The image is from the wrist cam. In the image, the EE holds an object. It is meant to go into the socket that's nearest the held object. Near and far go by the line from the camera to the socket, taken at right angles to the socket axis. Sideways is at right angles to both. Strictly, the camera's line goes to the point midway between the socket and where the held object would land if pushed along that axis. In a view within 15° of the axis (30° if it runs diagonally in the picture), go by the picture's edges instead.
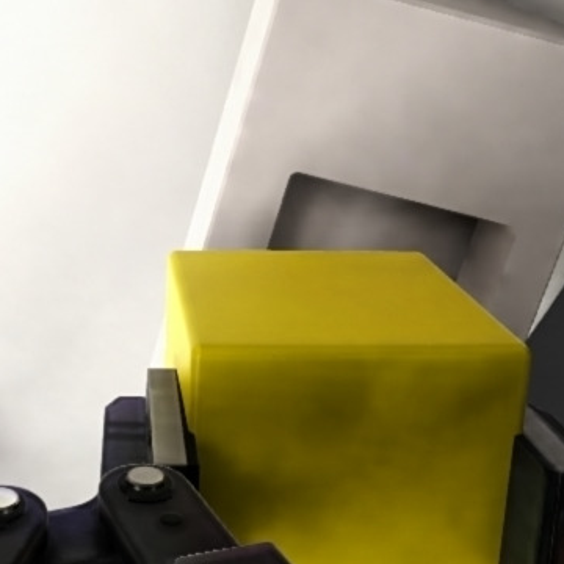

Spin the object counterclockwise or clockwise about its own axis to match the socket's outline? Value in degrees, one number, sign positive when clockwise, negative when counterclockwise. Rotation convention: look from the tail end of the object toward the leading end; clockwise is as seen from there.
14
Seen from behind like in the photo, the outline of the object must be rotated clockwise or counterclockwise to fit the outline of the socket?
clockwise
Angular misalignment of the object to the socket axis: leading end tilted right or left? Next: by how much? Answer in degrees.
1° left
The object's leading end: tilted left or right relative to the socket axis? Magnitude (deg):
1° left
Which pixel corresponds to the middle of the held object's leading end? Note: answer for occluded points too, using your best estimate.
(288, 370)
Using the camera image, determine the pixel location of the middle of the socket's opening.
(368, 309)
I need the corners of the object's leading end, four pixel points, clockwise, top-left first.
(167, 247), (424, 250), (403, 485), (161, 483)
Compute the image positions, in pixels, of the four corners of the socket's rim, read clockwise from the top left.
(291, 169), (519, 228), (439, 439), (223, 386)
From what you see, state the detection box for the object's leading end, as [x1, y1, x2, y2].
[161, 247, 424, 485]
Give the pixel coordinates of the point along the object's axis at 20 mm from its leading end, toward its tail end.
(308, 415)
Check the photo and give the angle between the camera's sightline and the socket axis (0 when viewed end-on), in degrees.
24
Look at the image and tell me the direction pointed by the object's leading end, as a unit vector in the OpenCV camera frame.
[0.01, -0.24, 0.97]
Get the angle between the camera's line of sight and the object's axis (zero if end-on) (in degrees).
25
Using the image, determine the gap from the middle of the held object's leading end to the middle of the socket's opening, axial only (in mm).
19.6
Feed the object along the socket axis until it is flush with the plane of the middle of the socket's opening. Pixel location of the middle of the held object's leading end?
(273, 334)
